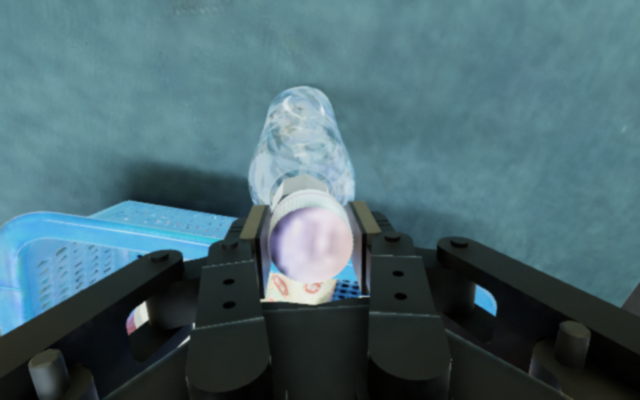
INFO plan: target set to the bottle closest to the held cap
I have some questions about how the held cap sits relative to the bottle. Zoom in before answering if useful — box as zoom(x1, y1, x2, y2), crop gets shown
zoom(240, 160, 380, 300)
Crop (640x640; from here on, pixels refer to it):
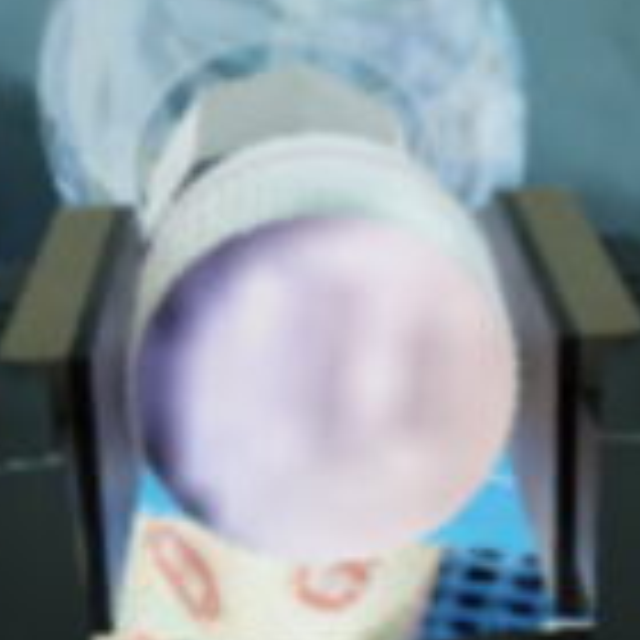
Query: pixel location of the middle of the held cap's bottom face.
(319, 304)
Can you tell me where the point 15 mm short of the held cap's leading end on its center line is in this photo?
(322, 371)
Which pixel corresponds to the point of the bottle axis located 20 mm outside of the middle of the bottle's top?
(288, 387)
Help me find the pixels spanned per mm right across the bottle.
10.9
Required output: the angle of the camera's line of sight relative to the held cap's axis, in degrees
22
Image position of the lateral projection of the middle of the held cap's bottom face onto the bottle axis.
(287, 287)
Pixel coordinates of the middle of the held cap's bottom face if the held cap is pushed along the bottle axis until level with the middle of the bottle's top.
(318, 284)
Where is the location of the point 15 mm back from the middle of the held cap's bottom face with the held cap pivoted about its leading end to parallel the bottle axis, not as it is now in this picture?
(323, 396)
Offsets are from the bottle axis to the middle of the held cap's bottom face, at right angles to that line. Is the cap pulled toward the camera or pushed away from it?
pushed
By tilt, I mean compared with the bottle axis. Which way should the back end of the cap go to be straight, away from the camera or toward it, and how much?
Away from the camera, 9 degrees.
